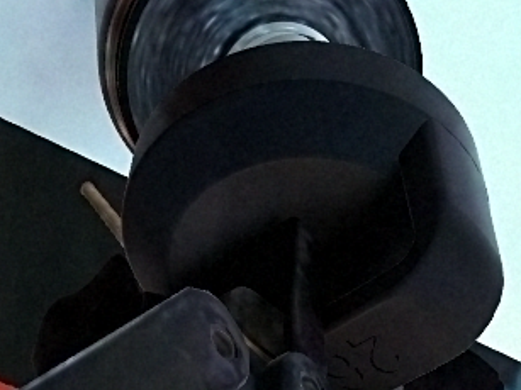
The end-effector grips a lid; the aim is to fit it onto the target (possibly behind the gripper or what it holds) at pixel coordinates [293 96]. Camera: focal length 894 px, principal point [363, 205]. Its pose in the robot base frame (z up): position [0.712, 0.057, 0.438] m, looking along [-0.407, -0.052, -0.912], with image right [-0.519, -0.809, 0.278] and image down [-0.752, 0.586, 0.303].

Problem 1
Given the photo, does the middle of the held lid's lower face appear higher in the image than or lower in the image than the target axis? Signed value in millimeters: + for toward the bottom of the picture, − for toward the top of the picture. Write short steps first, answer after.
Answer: Leading end at [308, 194], target at [293, 96]
Gap along the axis ≈ 18.2 mm
Pushed straight on, it lands at [290, 172]
Its miss has a component of 75.9 px toward the bottom of the picture
Scale that way ≈ 4.18 px/mm
Offset = 75.9 / 4.18 = 18.2 mm
Answer: 18.2
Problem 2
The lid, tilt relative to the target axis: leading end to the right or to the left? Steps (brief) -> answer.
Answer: Leading end at [308, 194]
10 mm back along its center line: [308, 224]
If it were straight, that would be at [318, 208]
The difference has a component of 9.8 px to the left
At about 4.71 px/mm, that's 9.8 / 4.71 = 2.1 mm
Its rear end leans asin(2.1 / 10) = 12° that way, so its leading end points to the right
Answer: right
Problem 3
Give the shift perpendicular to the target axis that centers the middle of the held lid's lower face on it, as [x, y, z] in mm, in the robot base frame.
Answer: [14.8, -10.6, 0.0]
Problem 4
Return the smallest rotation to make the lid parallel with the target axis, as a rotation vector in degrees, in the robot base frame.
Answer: [21, 11, 0]
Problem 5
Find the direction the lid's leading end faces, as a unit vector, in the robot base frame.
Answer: [0.18, -0.36, -0.91]
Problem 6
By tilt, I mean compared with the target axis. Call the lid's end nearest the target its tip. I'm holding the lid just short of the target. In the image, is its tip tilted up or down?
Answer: Up
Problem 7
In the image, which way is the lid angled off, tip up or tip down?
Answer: Tip up
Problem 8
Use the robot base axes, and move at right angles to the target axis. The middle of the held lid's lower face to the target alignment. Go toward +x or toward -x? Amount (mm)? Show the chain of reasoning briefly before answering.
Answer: Move to the right ≈ 0.9 mm, along [-0.54, -0.84, 0.00]
Move toward the bottom of the picture ≈ -18.2 mm, along [-0.84, 0.54, 0.00]
x: 0.9 × -0.54 + -18.2 × -0.84 = 14.8 mm
Answer: +x, 14.8 mm
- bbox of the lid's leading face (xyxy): [131, 39, 479, 316]
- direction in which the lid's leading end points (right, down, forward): [-0.05, -0.62, 0.78]
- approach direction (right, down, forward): [-0.28, -0.30, 0.91]
